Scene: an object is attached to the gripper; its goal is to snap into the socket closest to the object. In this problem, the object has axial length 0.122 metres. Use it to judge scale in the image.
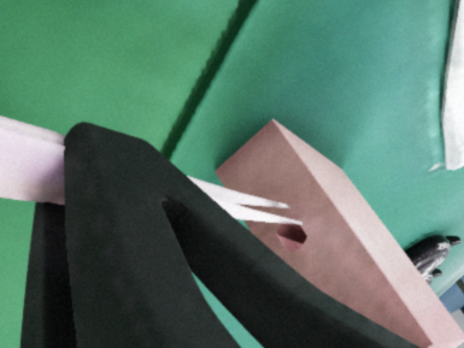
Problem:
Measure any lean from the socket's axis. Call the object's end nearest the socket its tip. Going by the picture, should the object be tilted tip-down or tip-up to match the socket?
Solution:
tip-down
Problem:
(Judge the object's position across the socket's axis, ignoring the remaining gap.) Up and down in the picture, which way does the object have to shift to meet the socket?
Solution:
Down
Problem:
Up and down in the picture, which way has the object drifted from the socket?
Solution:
Up
